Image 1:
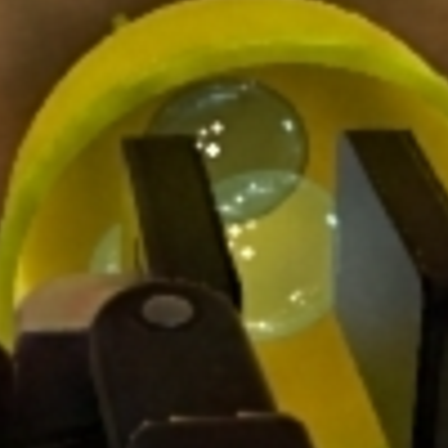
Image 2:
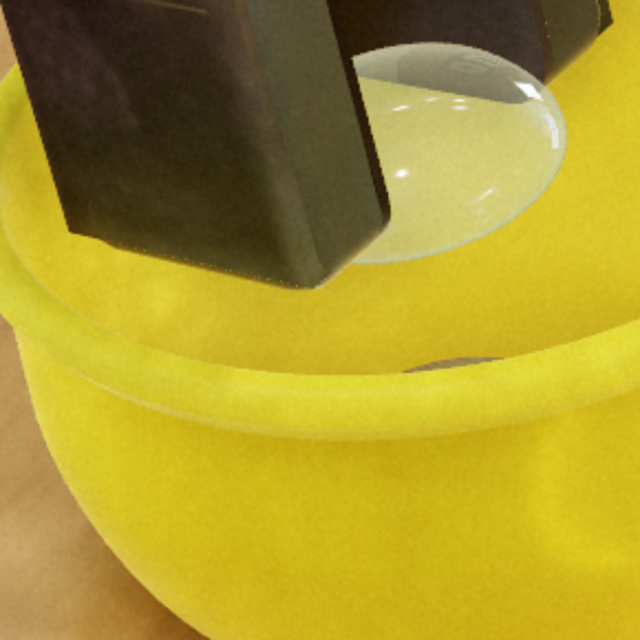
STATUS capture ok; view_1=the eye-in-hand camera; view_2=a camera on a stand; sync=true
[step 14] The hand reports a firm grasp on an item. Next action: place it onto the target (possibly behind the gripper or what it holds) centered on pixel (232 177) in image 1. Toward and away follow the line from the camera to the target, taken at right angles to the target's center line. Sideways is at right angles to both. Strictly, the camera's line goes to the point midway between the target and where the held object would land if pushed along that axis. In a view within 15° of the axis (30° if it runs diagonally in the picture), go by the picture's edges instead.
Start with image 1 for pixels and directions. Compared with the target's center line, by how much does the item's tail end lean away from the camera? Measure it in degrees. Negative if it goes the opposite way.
-3.2
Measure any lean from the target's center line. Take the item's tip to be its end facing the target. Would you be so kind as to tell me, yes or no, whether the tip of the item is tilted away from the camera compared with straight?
Yes
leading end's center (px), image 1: (257, 246)
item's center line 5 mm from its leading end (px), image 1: (265, 268)
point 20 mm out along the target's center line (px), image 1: (262, 267)
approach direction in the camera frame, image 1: [-0.02, -0.48, 0.88]
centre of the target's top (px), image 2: (447, 400)
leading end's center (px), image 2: (412, 192)
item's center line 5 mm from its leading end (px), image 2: (397, 125)
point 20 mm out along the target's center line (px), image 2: (403, 140)
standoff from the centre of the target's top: 16 mm
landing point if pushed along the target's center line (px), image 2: (446, 398)
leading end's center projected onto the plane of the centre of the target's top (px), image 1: (234, 176)
